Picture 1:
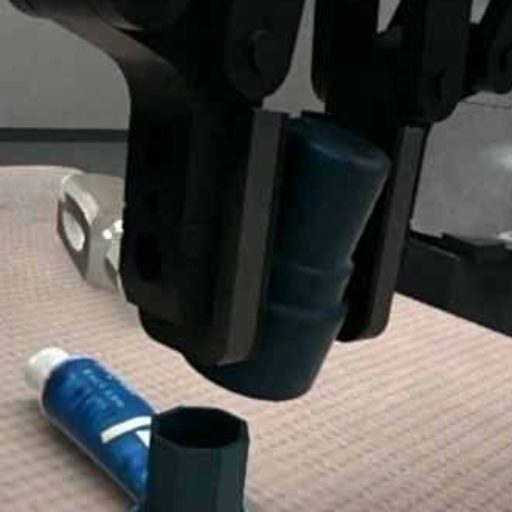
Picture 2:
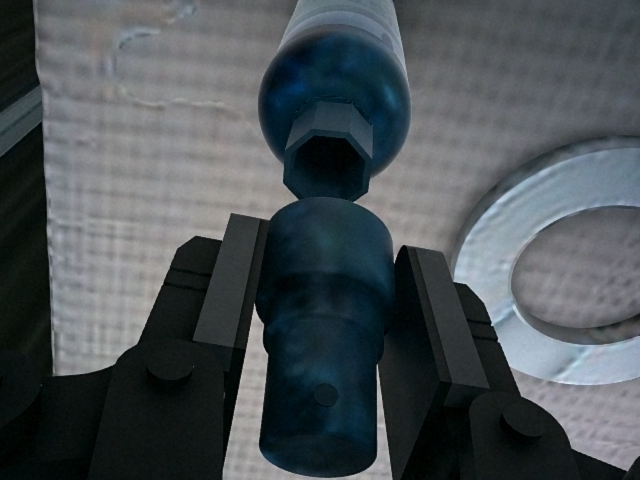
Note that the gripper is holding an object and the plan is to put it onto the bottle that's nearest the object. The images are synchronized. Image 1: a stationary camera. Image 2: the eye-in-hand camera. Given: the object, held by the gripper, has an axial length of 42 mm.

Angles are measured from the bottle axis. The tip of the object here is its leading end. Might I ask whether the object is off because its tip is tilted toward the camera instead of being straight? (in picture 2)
Yes
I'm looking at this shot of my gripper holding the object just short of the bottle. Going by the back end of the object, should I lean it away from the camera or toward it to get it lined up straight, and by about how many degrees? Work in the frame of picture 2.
Toward the camera, 15°
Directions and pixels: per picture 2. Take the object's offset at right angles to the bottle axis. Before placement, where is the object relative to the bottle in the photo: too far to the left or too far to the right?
It's too far to the right.
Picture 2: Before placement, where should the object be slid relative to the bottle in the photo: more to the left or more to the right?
It should be slid more to the left.
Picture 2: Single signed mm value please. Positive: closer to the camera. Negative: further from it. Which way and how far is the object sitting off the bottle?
-7.0
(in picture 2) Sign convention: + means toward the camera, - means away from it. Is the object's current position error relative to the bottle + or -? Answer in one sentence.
The error is -.
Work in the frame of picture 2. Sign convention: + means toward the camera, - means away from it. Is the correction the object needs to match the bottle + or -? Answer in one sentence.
The correction is +.
